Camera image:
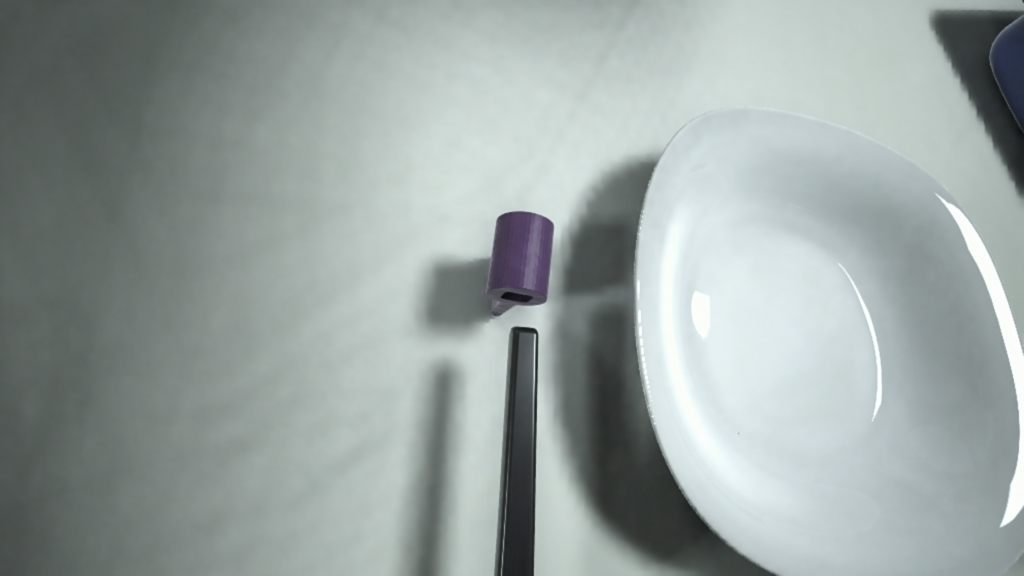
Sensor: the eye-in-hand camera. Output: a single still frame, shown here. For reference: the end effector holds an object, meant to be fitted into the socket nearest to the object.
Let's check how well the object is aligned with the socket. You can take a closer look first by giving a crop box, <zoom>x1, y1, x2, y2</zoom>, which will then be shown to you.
<zoom>450, 270, 620, 440</zoom>
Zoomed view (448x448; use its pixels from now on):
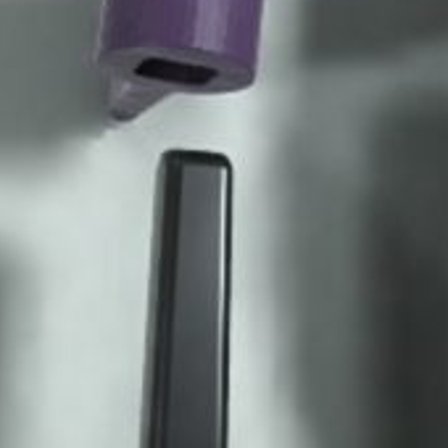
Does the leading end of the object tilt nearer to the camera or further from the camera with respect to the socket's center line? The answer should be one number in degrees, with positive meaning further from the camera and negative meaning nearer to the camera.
-1
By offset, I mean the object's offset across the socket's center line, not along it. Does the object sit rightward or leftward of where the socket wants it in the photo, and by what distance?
Rightward, 4 mm
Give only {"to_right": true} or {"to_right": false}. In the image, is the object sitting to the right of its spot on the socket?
{"to_right": true}
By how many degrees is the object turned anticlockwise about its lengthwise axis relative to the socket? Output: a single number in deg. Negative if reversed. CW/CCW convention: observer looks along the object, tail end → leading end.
2
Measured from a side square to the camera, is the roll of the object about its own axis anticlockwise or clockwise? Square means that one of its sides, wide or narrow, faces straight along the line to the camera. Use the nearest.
Clockwise
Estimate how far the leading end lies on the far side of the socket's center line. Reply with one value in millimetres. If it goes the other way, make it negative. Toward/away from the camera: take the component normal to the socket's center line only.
-3
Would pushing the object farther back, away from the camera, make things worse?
No
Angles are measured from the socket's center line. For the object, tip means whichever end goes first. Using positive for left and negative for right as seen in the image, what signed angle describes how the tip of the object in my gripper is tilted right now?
4°
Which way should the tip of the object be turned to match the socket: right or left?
Right
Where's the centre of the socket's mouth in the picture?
(175, 72)
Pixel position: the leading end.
(194, 151)
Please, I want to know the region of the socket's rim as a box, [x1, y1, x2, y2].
[129, 55, 223, 87]
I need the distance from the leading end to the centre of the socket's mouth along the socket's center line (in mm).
11
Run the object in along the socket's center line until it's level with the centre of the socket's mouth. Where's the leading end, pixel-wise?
(204, 69)
